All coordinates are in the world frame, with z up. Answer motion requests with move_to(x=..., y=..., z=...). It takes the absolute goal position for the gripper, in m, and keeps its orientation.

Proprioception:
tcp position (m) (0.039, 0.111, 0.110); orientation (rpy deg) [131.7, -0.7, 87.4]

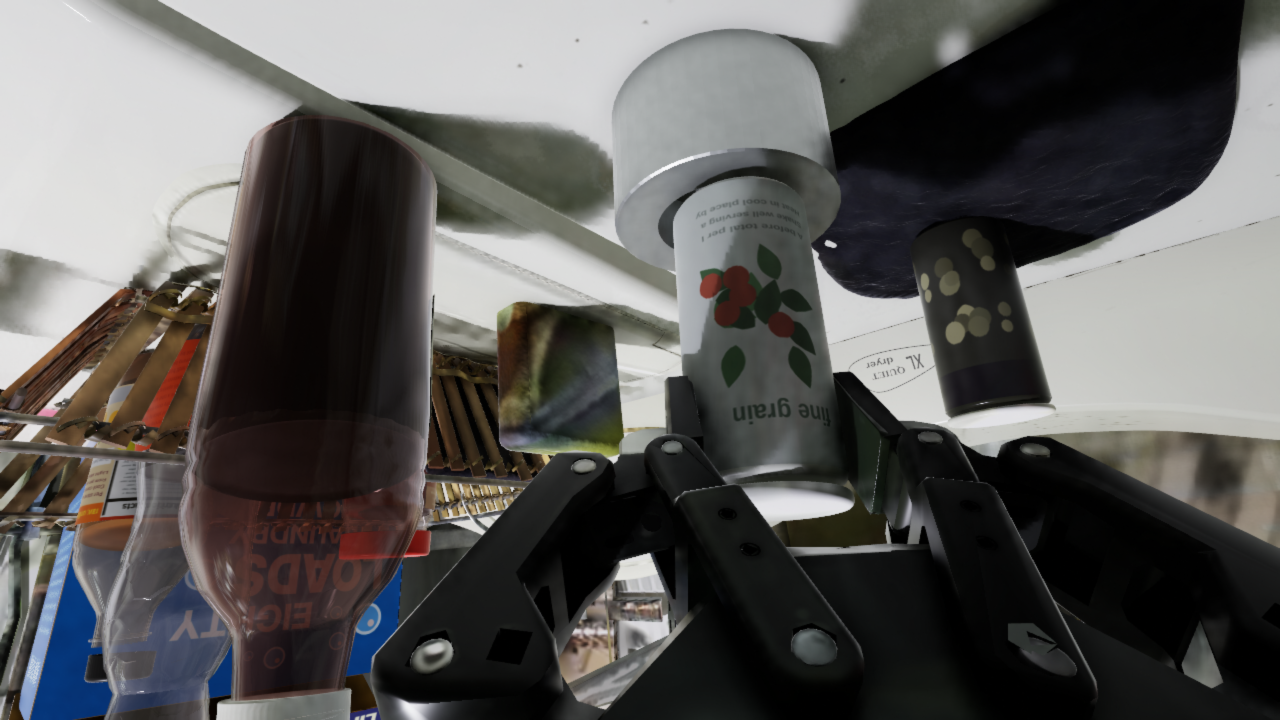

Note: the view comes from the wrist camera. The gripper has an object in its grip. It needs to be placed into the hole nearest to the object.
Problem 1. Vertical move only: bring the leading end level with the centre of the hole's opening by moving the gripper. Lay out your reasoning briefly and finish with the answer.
Now at (0.039, 0.111, 0.110)
Move by (0.000, 0.000, -0.004)
x: 0.039 + 0.000 = 0.039
y: 0.111 + 0.000 = 0.111
z: 0.110 - 0.004 = 0.106
=> move_to(x=0.039, y=0.111, z=0.106)
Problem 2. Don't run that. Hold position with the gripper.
move_to(x=0.039, y=0.111, z=0.110)
